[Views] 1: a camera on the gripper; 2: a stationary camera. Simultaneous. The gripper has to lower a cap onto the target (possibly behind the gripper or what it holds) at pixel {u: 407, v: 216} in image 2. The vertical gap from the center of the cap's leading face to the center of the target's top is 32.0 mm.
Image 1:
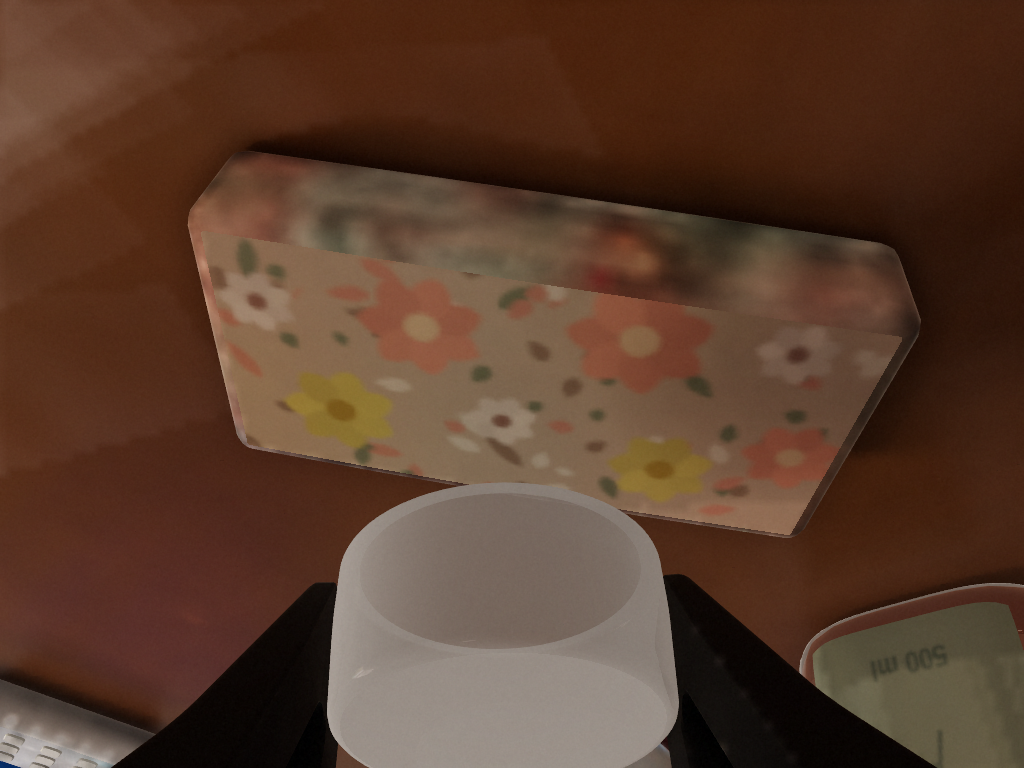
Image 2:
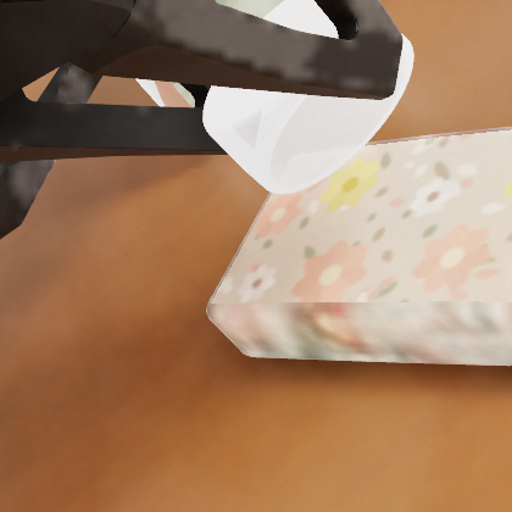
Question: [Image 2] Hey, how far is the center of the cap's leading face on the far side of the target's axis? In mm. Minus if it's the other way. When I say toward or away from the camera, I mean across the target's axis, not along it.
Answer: 1.4
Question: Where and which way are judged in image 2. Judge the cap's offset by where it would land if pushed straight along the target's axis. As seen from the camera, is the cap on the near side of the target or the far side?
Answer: far
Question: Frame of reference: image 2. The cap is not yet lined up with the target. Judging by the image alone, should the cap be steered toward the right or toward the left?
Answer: Toward the left
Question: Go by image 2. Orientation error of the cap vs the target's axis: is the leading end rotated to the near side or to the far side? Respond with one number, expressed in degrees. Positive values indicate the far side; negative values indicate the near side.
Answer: -6
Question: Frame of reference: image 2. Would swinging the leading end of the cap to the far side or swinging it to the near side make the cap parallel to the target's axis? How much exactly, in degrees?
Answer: far side, 6°
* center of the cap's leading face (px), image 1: [500, 580]
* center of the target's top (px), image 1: [530, 403]
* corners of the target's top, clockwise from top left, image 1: [188, 223], [920, 328], [797, 543], [245, 457]
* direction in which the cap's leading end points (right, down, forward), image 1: [-0.03, -0.70, 0.72]
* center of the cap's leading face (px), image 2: [335, 115]
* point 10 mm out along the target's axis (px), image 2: [384, 188]
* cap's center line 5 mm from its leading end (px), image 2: [320, 101]
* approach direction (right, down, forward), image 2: [0.64, 0.59, 0.49]
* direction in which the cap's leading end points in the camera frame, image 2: [0.74, 0.57, 0.36]
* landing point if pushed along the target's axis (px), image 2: [412, 208]
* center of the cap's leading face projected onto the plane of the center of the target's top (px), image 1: [528, 413]
